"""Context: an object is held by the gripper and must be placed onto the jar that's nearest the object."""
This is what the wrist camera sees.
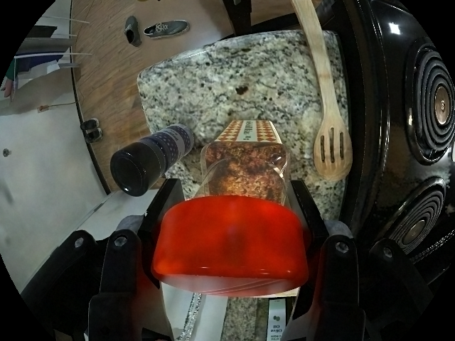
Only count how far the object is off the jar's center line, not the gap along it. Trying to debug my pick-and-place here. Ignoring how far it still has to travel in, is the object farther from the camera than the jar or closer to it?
Closer
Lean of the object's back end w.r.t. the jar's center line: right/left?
Right
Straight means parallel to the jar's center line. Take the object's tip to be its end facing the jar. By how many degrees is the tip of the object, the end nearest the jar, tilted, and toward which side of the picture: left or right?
6° to the left
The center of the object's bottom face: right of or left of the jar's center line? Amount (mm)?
Left, 3 mm
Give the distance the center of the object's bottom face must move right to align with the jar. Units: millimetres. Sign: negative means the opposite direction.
3
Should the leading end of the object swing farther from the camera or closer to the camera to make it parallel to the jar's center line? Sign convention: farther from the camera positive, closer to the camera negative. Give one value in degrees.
15
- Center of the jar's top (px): (240, 220)
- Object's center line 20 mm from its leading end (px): (228, 285)
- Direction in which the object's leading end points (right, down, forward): [0.06, -0.66, 0.75]
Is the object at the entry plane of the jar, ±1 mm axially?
No
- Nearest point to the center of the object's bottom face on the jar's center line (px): (237, 243)
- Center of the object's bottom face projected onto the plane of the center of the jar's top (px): (235, 215)
